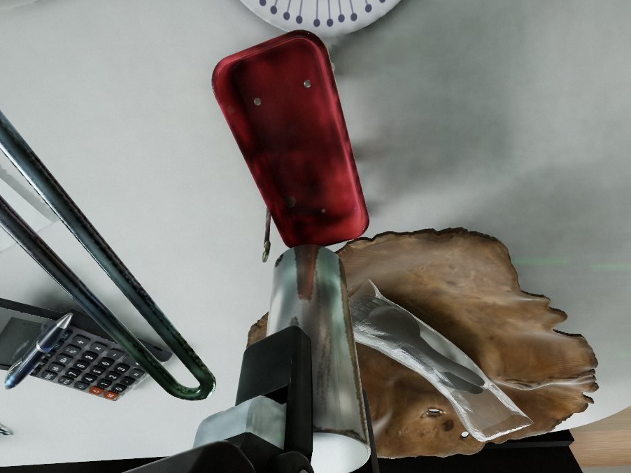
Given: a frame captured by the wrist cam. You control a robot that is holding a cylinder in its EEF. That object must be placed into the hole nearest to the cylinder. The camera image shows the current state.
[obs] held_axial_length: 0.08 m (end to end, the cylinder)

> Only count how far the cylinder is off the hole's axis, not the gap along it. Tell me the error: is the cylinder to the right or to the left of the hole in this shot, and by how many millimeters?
To the right, 3.8 millimeters
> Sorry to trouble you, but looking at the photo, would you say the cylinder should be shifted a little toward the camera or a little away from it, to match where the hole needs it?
toward
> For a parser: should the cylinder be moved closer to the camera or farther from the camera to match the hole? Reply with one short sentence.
It should be moved closer to the camera.
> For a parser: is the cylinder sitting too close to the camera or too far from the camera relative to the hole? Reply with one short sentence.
It is too far from the camera.
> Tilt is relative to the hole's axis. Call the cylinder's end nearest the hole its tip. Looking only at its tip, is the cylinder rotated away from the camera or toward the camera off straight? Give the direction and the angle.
Away from the camera, 2°
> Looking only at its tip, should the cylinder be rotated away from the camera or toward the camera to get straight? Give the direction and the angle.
Toward the camera, 2°
